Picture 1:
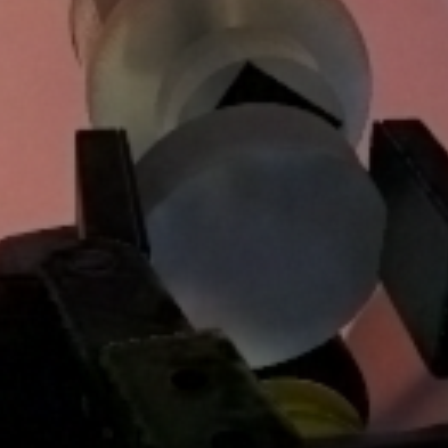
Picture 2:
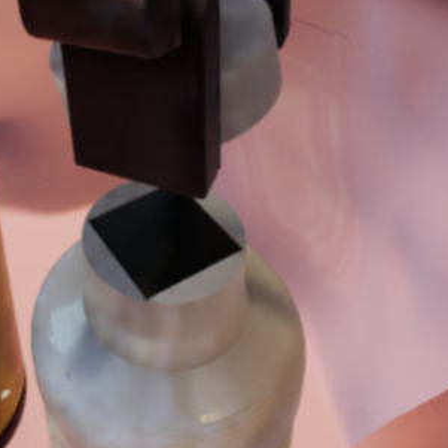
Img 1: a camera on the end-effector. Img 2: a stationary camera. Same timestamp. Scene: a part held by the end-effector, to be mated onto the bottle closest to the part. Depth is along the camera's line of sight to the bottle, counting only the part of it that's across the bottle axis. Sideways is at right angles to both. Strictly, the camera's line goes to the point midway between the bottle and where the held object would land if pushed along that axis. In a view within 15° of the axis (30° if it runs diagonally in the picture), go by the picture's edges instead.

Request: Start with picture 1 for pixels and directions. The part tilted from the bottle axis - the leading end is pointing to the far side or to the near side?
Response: near side
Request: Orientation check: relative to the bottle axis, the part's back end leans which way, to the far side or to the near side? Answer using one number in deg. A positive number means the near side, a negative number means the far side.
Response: -11
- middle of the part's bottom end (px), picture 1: (240, 218)
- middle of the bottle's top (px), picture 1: (261, 142)
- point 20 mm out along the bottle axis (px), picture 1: (288, 186)
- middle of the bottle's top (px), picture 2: (162, 234)
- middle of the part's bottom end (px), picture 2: (170, 87)
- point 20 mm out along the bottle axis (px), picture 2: (160, 151)
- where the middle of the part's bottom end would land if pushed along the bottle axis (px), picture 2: (171, 200)
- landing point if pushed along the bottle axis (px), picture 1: (209, 153)
